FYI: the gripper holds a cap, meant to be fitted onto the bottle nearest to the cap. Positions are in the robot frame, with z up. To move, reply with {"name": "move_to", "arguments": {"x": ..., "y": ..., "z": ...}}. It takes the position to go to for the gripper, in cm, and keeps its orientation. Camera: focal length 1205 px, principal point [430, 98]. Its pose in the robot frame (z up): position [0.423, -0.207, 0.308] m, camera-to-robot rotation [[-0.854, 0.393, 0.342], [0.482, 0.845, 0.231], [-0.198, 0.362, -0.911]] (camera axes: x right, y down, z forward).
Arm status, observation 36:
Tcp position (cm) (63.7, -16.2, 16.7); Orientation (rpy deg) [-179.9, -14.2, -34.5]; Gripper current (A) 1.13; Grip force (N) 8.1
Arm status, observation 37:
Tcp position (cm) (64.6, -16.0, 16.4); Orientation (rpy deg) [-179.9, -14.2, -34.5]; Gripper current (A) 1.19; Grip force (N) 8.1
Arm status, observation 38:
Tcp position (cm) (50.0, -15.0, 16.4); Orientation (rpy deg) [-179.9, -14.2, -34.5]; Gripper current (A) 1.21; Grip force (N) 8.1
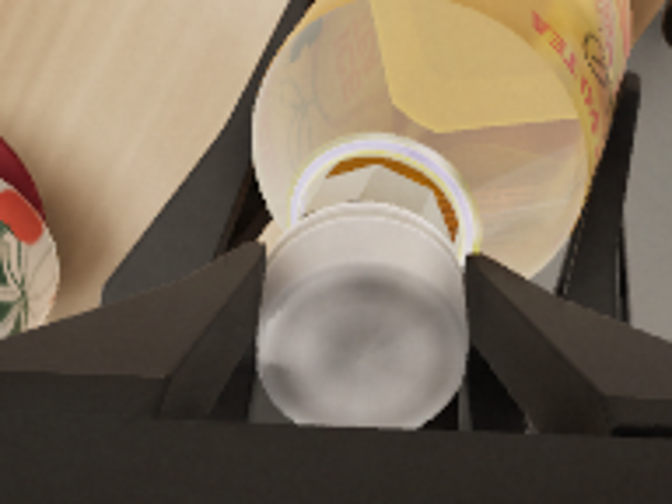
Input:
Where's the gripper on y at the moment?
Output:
-15.0 cm

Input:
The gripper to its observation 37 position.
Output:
{"name": "move_to", "arguments": {"x": 64.6, "y": -16.0, "z": 16.4}}

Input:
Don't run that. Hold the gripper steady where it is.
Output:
{"name": "move_to", "arguments": {"x": 50.0, "y": -15.0, "z": 16.4}}
